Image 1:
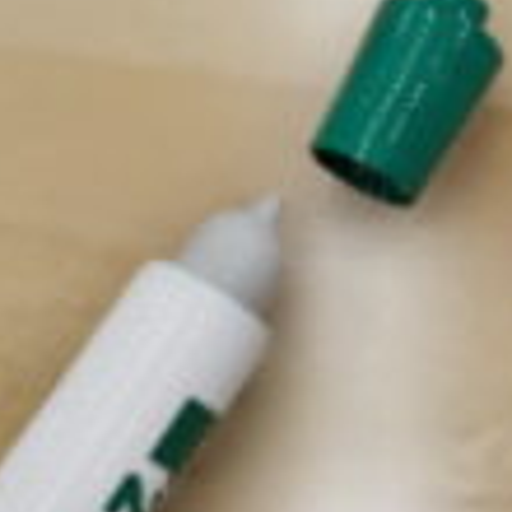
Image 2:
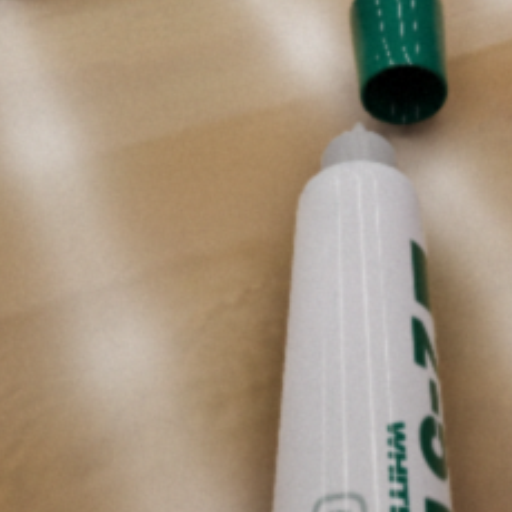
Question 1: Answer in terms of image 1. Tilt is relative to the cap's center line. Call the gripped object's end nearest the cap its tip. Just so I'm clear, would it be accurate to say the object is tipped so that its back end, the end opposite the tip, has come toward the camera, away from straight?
Yes
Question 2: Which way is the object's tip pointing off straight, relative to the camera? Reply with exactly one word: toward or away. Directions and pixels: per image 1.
away
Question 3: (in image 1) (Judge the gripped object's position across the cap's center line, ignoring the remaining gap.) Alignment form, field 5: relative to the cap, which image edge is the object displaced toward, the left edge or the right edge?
Left edge
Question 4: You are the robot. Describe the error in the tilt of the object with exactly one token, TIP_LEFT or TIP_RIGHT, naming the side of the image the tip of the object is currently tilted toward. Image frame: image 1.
TIP_RIGHT
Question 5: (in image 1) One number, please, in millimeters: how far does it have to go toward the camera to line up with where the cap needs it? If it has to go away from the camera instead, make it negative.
+2 mm
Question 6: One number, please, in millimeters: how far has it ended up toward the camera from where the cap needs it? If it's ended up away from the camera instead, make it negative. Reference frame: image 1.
-2 mm
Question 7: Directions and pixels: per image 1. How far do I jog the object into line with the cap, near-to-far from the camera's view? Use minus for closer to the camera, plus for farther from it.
-2 mm
